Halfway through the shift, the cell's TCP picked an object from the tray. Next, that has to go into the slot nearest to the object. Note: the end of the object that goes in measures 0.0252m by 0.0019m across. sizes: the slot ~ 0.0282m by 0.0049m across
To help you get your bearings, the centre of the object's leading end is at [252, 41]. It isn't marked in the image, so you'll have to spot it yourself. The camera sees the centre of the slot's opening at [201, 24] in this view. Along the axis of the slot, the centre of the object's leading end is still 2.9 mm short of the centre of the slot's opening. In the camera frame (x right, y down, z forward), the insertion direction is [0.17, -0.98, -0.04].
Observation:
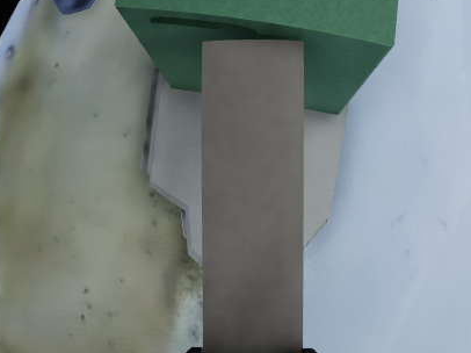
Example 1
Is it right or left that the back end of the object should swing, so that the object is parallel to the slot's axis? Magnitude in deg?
9.7° left
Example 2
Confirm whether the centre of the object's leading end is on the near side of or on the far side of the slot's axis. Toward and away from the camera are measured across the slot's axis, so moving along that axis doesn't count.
Near side
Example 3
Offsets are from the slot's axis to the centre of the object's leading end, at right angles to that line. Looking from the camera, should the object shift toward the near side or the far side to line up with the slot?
Far side
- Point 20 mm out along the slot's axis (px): [185, 97]
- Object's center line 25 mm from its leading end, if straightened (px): [235, 136]
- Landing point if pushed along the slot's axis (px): [254, 30]
